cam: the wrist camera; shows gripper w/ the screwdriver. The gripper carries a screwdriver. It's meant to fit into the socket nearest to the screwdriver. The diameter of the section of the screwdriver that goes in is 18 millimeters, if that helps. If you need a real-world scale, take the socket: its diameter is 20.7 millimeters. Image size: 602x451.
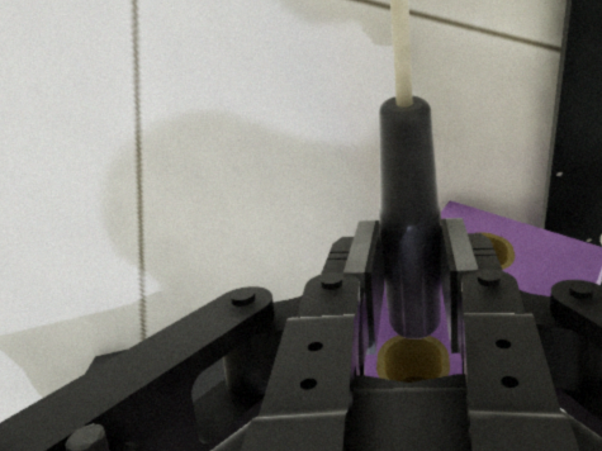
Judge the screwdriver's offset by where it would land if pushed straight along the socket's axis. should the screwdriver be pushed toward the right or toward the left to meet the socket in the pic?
toward the left
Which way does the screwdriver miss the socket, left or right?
right
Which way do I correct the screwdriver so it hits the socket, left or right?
left
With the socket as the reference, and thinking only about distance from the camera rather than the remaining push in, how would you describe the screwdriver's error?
Further from the camera than the target
